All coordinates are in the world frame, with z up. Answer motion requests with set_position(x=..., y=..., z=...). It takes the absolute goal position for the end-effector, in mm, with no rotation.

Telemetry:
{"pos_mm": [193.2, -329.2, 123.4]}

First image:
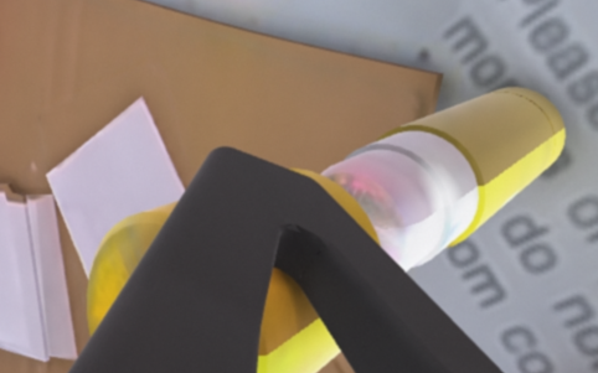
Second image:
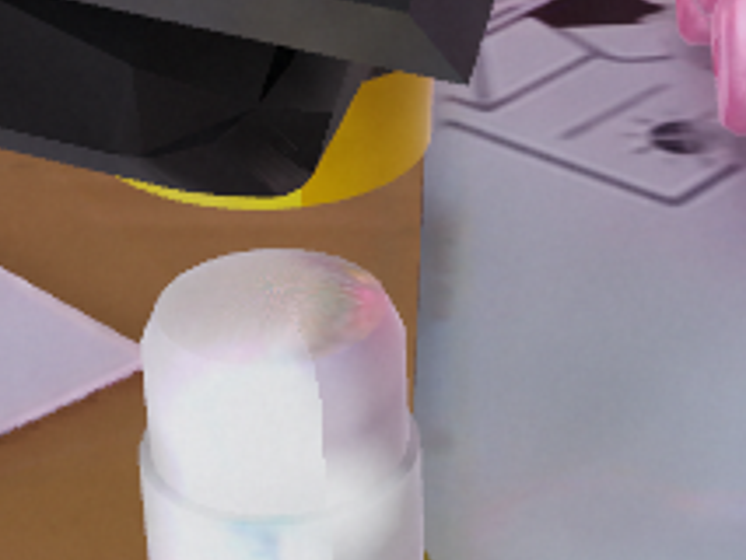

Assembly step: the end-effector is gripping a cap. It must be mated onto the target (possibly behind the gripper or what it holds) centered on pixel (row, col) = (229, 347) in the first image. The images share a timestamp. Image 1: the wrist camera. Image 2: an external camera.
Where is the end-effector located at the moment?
[193.2, -329.2, 123.4]
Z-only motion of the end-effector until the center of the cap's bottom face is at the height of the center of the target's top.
set_position(x=193.2, y=-329.2, z=109.4)
